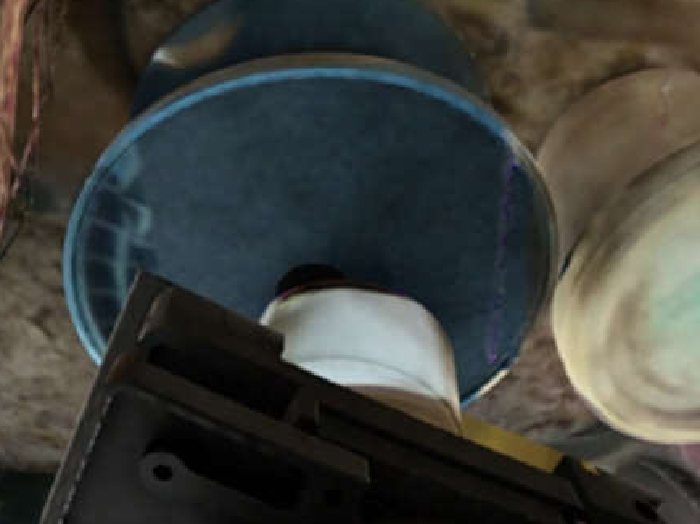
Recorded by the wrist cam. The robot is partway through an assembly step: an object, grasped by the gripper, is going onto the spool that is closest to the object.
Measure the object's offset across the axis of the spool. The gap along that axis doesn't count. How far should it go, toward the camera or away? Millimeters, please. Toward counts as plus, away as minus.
+13.2 mm
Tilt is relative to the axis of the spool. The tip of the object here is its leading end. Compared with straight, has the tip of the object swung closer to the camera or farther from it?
farther
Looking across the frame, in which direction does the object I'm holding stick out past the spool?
To the right.
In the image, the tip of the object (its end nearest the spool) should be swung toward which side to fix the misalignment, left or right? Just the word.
left
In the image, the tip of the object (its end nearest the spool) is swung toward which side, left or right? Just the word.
right
